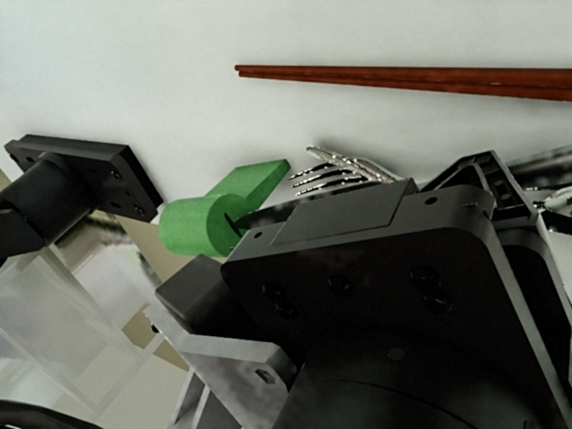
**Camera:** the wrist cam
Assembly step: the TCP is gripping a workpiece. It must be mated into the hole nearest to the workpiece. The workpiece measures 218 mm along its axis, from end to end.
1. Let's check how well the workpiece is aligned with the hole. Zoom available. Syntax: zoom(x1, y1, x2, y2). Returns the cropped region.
zoom(190, 170, 300, 280)
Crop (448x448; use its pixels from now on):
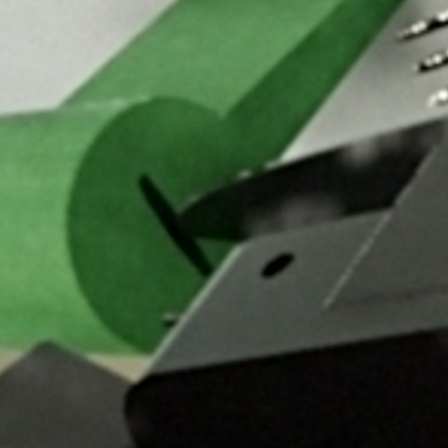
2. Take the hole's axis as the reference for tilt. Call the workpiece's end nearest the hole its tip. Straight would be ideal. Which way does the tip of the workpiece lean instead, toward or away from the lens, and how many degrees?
Toward the lens, 6°
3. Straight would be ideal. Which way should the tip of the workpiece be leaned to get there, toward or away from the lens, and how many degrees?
Away from the lens, 6°
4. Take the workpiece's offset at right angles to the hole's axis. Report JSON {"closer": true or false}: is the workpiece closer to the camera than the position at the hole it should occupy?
{"closer": true}
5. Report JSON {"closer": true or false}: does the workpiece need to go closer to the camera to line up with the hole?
{"closer": false}
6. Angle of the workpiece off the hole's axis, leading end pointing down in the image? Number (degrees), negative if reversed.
7
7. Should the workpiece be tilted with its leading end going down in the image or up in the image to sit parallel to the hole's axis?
Up
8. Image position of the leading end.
(176, 228)
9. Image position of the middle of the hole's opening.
(174, 227)
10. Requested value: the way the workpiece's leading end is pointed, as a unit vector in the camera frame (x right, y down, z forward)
[-0.74, 0.15, 0.65]
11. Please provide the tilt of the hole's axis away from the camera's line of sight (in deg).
37
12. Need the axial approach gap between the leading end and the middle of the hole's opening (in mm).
3
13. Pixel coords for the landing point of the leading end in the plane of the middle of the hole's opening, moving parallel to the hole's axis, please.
(163, 229)
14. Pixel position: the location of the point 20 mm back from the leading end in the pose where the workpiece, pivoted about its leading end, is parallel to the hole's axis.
(270, 225)
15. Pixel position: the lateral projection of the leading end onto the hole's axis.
(187, 226)
